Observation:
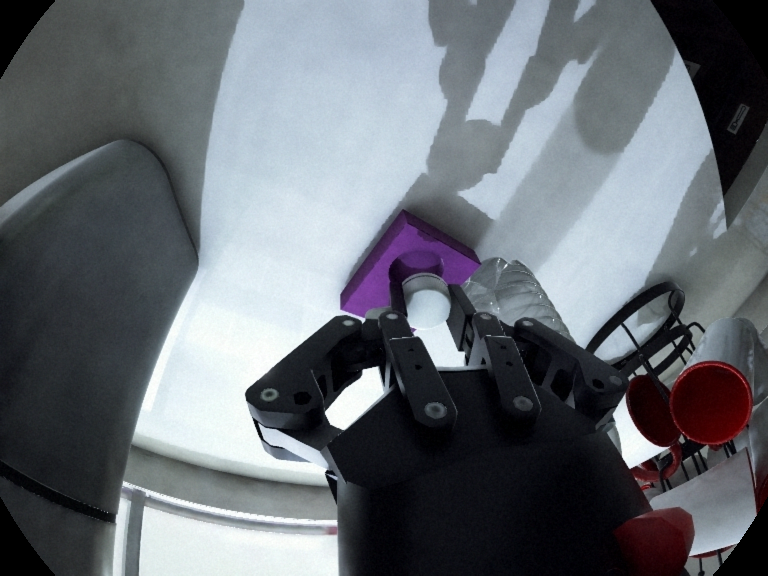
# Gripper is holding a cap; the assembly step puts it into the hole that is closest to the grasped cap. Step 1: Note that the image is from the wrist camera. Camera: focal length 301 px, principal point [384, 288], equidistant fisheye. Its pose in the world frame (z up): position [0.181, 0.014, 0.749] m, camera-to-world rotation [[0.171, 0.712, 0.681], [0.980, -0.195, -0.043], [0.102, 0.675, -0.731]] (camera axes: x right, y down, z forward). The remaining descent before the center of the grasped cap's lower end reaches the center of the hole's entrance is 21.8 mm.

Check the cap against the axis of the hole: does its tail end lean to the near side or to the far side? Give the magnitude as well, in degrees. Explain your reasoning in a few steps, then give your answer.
Leading end at [423, 295]
10 mm back along its center line: [425, 305]
If it were straight, that would be at [426, 307]
The difference has a component of 2.3 px to the near side
At about 1.19 px/mm, that's 2.3 / 1.19 = 1.9 mm
Its tail end leans asin(1.9 / 10) = 11° that way, so its leading end points to the far side
=> 11° to the near side

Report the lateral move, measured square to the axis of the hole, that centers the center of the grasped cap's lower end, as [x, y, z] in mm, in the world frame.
[0.5, 0.1, 0.0]

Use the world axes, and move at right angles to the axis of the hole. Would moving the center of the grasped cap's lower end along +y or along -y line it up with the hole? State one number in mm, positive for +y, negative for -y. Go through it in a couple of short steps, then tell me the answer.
Move right ≈ 0.1 mm, along [-0.11, 0.99, 0.00]
Move to the far side ≈ 0.5 mm, along [0.99, 0.11, 0.00]
y: 0.1 × 0.99 + 0.5 × 0.11 = 0.2 mm
=> 0.2

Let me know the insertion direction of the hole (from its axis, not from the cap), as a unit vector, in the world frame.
[0.00, 0.00, -1.00]
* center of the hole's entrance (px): [416, 271]
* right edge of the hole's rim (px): [443, 264]
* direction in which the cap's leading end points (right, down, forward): [0.00, -0.54, 0.84]
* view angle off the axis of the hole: 41°
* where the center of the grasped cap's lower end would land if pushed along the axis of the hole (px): [416, 271]
